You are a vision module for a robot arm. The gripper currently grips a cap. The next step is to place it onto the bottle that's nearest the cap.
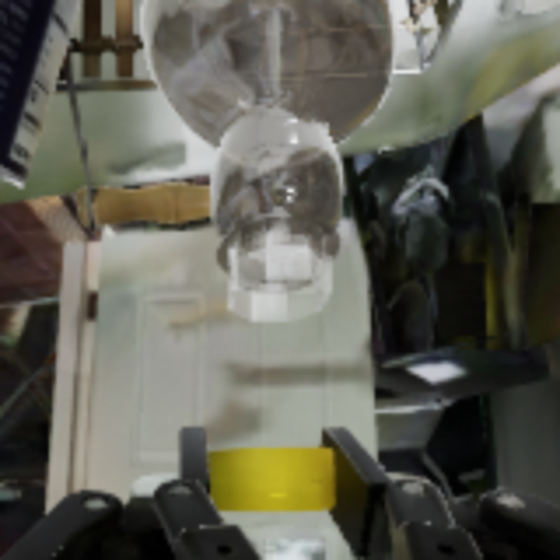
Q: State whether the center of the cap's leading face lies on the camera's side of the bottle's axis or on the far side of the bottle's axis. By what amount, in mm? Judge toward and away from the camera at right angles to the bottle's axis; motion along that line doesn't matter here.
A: 8 mm to the far side
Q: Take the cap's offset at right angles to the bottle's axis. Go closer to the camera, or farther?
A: Closer.
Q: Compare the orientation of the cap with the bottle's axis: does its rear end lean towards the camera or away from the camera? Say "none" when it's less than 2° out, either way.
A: away
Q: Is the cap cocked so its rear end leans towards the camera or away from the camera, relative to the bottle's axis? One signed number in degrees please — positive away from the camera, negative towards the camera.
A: 9.1
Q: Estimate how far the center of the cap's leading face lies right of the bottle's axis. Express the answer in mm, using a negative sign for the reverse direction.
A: -3
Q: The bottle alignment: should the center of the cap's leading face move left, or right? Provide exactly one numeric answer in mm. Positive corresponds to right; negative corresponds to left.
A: 3
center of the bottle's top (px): (278, 301)
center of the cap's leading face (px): (269, 450)
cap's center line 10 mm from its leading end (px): (270, 486)
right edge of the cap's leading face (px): (333, 449)
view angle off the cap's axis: 86.7°
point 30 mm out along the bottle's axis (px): (280, 403)
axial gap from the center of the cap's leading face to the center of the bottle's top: 41 mm
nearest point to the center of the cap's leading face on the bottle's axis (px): (281, 444)
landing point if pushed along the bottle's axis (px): (267, 314)
